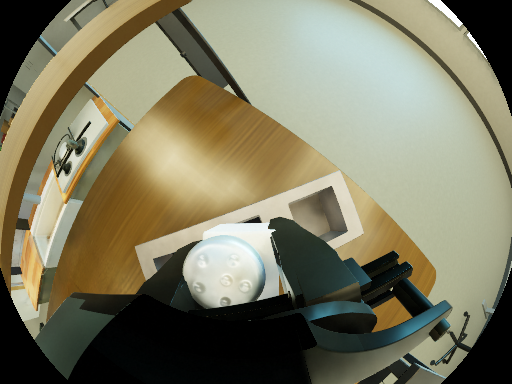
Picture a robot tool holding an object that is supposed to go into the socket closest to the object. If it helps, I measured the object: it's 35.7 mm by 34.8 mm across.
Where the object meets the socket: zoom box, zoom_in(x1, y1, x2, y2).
zoom_in(180, 200, 310, 330)
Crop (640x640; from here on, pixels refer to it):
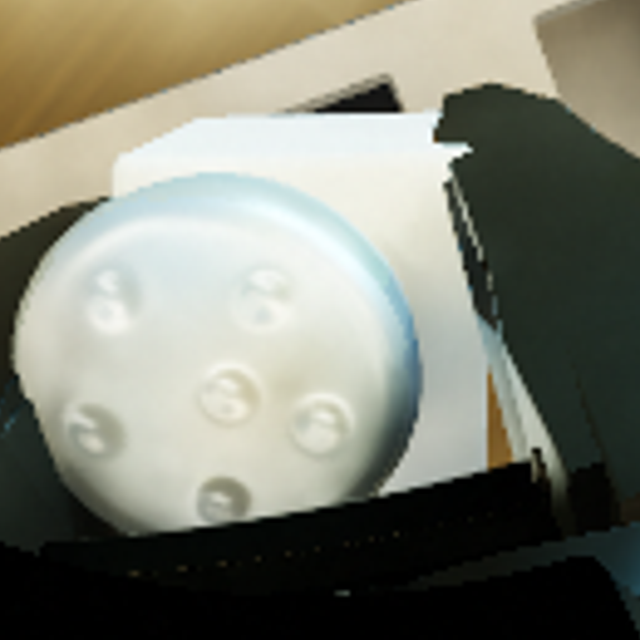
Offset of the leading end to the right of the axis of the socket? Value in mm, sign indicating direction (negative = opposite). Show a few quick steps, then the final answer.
Leading end at [325, 245], socket at [310, 239]
Gap along the axis ≈ 1.2 mm
Pushed straight in, it lands at [325, 243]
Its miss has a component of 15.8 px to the right
Scale that way ≈ 7.44 px/mm
Offset = 15.8 / 7.44 = 2.1 mm
Answer: 2.1
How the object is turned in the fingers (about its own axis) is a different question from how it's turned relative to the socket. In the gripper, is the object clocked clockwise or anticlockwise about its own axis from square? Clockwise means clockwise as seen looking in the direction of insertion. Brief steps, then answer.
Across its leading end, its midline runs from [193, 245] to [459, 240]
Square in the fingers, that would run from [197, 275] to [454, 210]
So it's rolled about 13° clockwise
Answer: clockwise
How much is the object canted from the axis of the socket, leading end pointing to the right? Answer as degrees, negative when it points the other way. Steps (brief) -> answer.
Leading end at [325, 245]
50 mm back along its center line: [294, 339]
If it were straight, that would be at [283, 329]
The difference has a component of 10.3 px to the right
At about 12.68 px/mm, that's 10.3 / 12.68 = 0.8 mm
Its back end leans asin(0.8 / 50) = 1° that way, so its leading end points to the left
Answer: -1
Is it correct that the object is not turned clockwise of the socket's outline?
No
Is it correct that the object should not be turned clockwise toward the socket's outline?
Yes
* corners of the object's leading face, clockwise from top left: [189, 117], [455, 111], [462, 364], [199, 368]
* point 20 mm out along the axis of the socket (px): [295, 262]
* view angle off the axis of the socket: 9°
